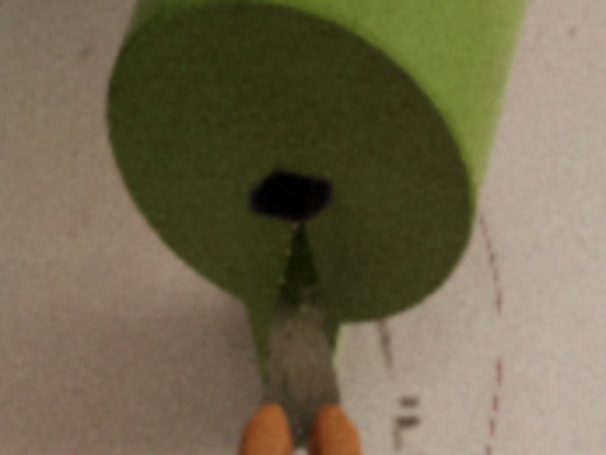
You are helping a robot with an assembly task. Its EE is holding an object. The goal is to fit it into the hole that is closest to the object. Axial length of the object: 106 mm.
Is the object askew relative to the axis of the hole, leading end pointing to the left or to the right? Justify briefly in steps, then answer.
Leading end at (298, 213)
30 mm back along its center line: (301, 447)
If it were straight, that would be at (234, 439)
The difference has a component of 65.5 px to the right
At about 8.82 px/mm, that's 65.5 / 8.82 = 7.4 mm
Its rear end leans asin(7.4 / 30) = 14° that way, so its leading end points to the left
Answer: left
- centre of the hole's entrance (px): (289, 197)
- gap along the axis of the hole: 1.7 mm
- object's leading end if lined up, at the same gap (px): (286, 209)
